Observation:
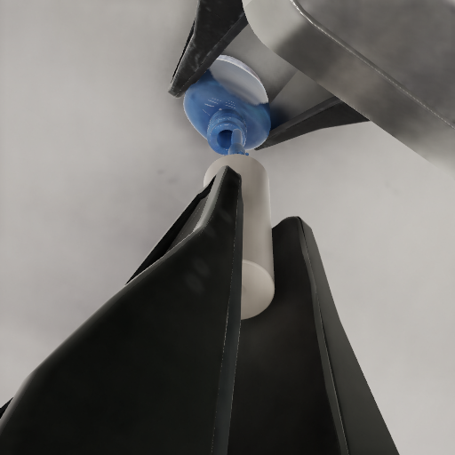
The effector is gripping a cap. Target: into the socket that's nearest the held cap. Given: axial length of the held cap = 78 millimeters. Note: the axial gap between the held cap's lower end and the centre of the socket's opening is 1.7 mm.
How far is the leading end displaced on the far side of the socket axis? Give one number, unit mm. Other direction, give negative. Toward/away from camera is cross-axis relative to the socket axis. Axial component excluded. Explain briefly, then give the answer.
Leading end at x=236, y=130, socket at x=226, y=139
Gap along the axis ≈ 1.7 mm
Pushed straight in, it lands at x=236, y=128
Its miss has a component of 10.9 px to the near side
Scale that way ≈ 2.99 px/mm
Offset = 10.9 / 2.99 = 3.6 mm
So: -3.6
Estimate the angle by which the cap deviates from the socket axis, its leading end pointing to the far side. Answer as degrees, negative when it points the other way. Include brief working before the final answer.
Leading end at x=236, y=130
20 mm back along its center line: x=236, y=159
If it were straight, that would be at x=236, y=159
The difference has a component of 0.2 px to the near side
At about 3.28 px/mm, that's 0.2 / 3.28 = 0.1 mm
Its tail end leans asin(0.1 / 20) = 0° that way
So: 0
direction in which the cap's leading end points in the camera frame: [0.02, -0.54, 0.84]
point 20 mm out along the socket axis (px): x=225, y=167
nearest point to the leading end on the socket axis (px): x=226, y=141
